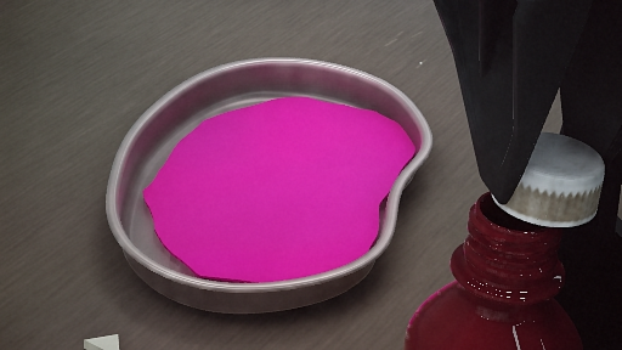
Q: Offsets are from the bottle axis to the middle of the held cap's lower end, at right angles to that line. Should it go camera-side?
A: Yes.
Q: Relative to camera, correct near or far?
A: Near
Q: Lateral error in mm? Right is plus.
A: 6.8 mm
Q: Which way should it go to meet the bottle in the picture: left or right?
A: Left
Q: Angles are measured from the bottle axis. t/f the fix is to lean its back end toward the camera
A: true
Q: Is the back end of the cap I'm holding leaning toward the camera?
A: No.
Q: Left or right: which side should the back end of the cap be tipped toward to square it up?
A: Left
